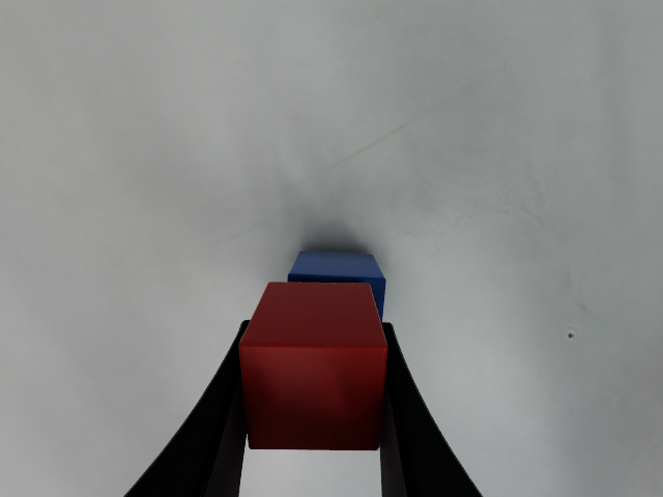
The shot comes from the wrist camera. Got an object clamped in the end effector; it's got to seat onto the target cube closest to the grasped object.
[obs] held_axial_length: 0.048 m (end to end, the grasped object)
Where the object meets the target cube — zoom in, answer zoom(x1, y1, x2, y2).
zoom(150, 210, 410, 470)
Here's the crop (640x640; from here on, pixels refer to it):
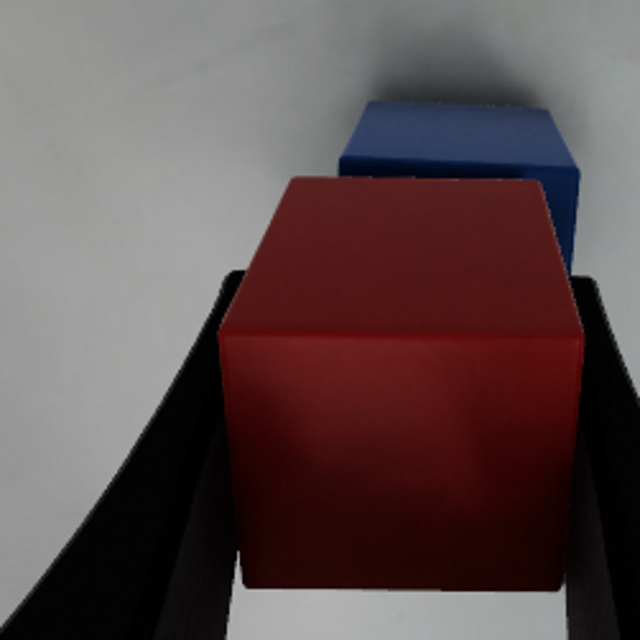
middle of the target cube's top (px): [453, 275]
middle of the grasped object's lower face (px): [415, 280]
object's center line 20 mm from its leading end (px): [410, 343]
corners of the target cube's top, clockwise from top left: [336, 156], [583, 168], [562, 385], [333, 374]
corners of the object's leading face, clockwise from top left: [290, 173], [541, 177], [529, 376], [301, 373]
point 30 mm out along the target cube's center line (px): [453, 359]
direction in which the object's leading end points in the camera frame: [0.00, -0.31, 0.95]
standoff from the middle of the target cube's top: 4 mm
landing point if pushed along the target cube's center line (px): [416, 272]
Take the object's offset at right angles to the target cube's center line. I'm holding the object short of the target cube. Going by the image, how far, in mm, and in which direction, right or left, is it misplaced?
8 mm, left
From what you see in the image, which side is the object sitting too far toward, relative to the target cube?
The left
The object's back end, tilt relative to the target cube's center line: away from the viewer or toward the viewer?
away
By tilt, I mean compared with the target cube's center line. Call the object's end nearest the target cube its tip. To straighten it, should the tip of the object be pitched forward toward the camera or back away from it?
The tip should be pitched back away from the camera.
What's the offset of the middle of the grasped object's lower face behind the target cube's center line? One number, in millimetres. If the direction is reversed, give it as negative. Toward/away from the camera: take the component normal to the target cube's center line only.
0
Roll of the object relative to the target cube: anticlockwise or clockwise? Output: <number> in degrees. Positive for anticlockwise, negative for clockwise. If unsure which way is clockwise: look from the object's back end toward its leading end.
2
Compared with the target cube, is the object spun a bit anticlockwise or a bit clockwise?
anticlockwise
